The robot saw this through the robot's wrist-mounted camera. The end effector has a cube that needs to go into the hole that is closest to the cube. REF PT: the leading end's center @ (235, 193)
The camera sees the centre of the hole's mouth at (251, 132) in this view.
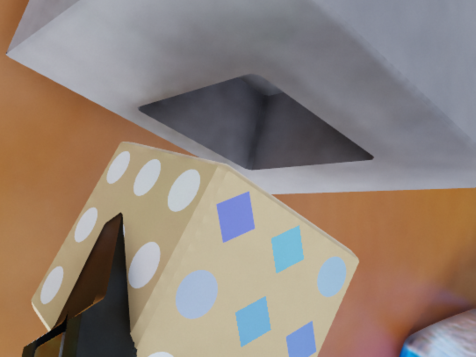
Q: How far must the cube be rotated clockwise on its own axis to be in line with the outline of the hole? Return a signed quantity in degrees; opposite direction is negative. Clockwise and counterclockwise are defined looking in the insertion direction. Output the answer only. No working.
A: 1

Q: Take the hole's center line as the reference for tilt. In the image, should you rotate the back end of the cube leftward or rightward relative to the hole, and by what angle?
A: Rightward, 13°

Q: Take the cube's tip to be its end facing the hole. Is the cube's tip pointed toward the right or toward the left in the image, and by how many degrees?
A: Toward the right, 13°

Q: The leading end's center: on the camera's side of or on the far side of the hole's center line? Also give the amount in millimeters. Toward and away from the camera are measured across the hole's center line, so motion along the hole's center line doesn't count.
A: Camera's side, 9.0 mm

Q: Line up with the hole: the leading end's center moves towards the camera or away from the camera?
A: Away

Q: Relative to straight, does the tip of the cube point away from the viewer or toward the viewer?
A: toward
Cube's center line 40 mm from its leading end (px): (166, 328)
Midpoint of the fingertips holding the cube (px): (188, 252)
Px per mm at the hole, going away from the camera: 1.2
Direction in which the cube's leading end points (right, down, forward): [0.46, -0.87, 0.19]
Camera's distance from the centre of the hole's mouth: 15.4 cm

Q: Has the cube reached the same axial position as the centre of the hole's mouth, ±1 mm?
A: No
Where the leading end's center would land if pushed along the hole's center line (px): (252, 121)
